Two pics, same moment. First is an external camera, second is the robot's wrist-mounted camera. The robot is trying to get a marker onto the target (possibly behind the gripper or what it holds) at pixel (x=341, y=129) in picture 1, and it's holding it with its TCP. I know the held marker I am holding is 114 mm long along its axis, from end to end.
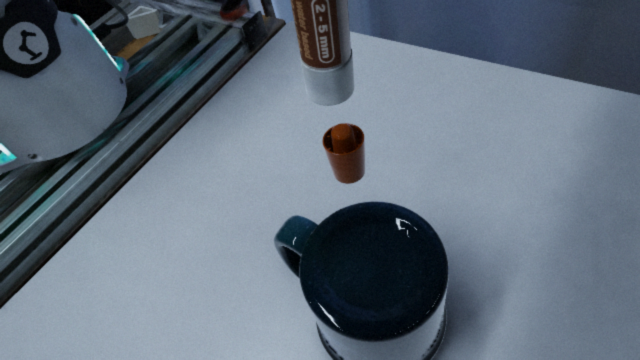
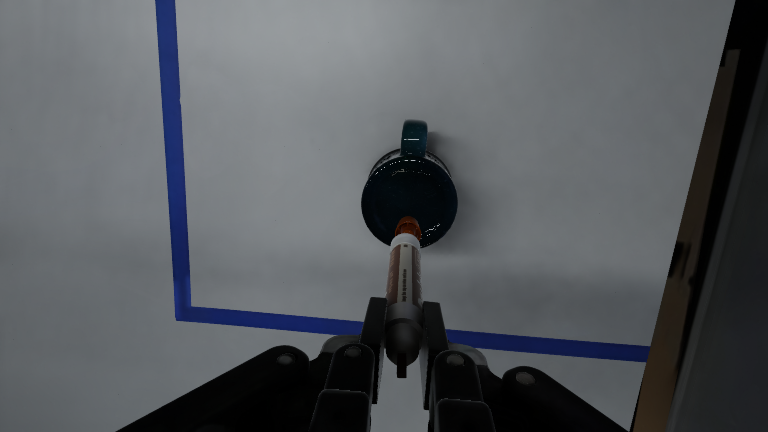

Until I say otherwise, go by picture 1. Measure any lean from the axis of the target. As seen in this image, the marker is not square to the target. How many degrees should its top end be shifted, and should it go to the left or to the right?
3 degrees, to the left

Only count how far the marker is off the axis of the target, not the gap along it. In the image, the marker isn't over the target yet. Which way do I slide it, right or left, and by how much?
Right, 1 mm

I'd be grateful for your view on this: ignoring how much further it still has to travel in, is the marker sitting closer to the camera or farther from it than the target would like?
closer

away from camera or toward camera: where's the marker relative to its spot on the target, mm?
toward camera, 1 mm

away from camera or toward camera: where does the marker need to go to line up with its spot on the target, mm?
away from camera, 1 mm

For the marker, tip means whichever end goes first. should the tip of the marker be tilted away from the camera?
no
